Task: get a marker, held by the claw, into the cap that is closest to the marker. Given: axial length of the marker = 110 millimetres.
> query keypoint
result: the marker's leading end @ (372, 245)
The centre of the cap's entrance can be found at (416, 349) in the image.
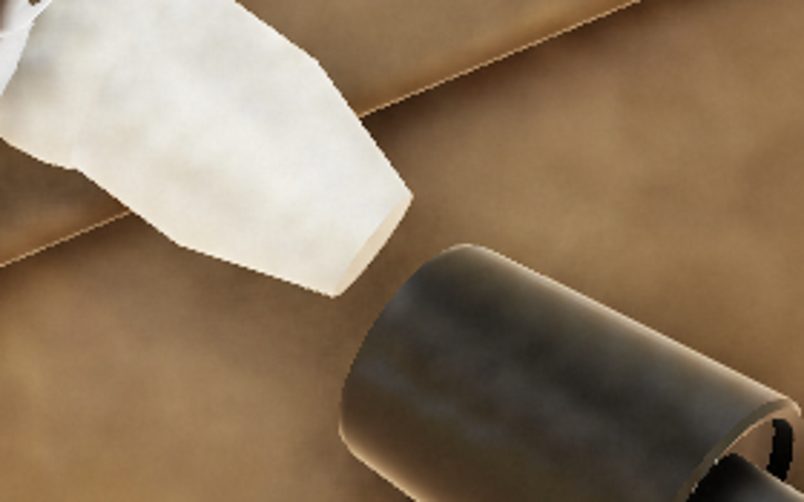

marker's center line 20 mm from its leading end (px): (123, 62)
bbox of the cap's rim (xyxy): [342, 248, 488, 448]
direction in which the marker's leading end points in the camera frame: [0.77, 0.61, -0.21]
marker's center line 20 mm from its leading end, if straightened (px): (133, 102)
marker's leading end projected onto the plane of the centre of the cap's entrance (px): (436, 283)
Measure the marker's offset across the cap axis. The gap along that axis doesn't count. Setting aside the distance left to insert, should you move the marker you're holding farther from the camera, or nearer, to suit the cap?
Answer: Farther
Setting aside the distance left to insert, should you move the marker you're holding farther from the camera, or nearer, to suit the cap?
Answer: Farther
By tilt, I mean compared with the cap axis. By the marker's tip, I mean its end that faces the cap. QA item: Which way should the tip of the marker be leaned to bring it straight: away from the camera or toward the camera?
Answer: The tip should be leaned 16.8° toward the camera.
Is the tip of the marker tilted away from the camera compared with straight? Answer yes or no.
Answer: yes
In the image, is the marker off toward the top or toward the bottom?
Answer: Top
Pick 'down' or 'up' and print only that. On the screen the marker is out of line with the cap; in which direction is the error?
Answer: up
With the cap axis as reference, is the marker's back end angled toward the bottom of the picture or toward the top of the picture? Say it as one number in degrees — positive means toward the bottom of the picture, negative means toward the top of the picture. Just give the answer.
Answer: -5.2
